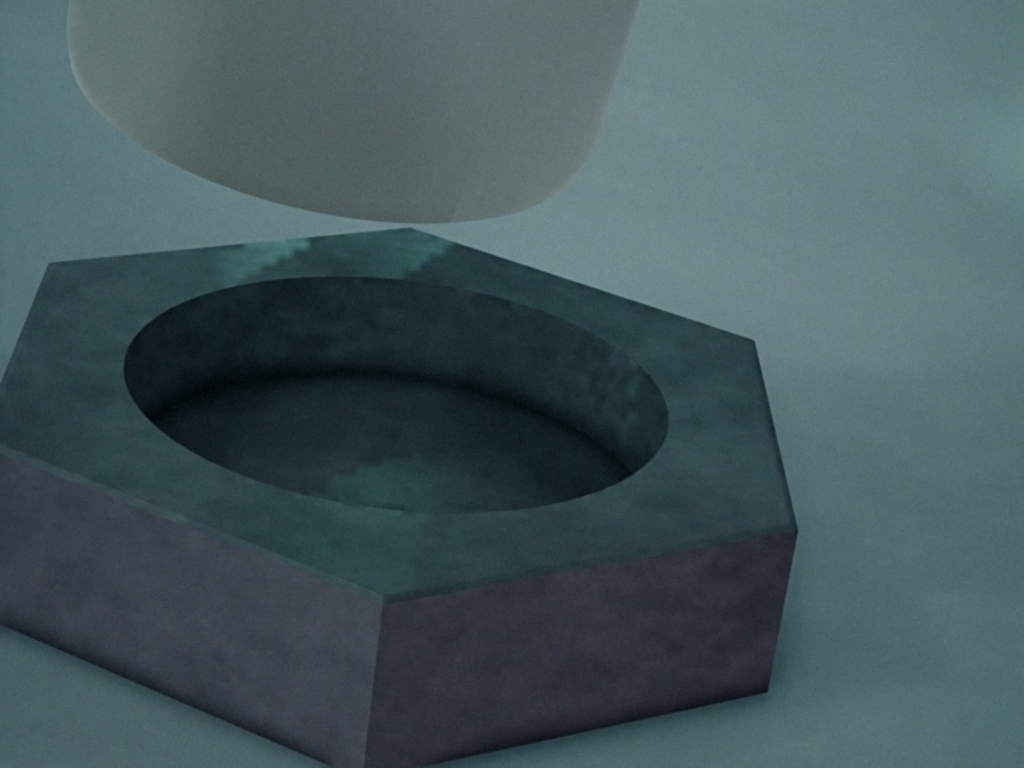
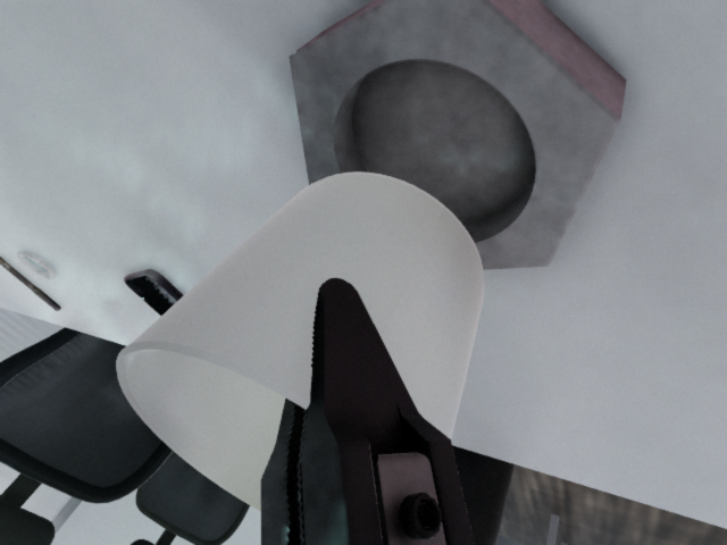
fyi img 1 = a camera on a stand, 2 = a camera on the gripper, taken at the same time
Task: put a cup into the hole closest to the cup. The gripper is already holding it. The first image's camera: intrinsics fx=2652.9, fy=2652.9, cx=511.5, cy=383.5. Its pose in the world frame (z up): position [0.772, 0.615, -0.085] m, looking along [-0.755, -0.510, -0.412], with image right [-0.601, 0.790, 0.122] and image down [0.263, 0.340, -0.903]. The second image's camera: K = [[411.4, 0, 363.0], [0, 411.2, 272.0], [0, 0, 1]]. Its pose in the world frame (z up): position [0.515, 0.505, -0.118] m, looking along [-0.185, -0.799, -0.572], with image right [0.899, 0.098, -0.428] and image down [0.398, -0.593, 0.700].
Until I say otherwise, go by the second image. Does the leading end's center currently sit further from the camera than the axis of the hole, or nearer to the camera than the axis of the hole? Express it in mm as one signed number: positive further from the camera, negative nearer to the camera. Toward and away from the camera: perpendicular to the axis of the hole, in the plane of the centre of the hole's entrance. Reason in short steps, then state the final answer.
The second image: leading end at x=379, y=265, hole at x=425, y=167
The first image: leading end at x=331, y=98, hole at x=398, y=384
Let g be the gap along the axis, d the offset away from the second image's camera, and s the offset to the right in the second image
s ≈ 4.0 mm
In the second image it looks 37.3 mm out along the axis: 0.63 g + 0.78 d - 0.02 s = 37.3
In the first image it looks 39.2 mm out along the axis: 0.91 g + 0.32 d - 0.27 s = 39.2
Solving: g = 38.3 mm, d = 17.0 mm
Final answer: 17.0

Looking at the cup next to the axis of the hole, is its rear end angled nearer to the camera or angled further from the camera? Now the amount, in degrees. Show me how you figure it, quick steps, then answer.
Leading end at x=379, y=265
50 mm back along its center line: x=314, y=374
If it were straight, that would be at x=309, y=383
The difference has a component of 8.8 px nearer to the camera
At about 1.18 px/mm, that's 8.8 / 1.18 = 7.5 mm
Its rear end leans asin(7.5 / 50) = 9° that way, so its leading end points further from the camera
Final answer: 9 degrees nearer
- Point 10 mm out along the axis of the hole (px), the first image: x=405, y=321
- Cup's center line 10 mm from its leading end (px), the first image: x=344, y=35
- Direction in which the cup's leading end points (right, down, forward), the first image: [-0.22, 0.84, 0.50]
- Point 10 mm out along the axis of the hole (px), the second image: x=415, y=183
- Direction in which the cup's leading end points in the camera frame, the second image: [0.39, -0.62, 0.69]
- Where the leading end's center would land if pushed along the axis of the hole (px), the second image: x=416, y=201
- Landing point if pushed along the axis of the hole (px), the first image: x=306, y=344
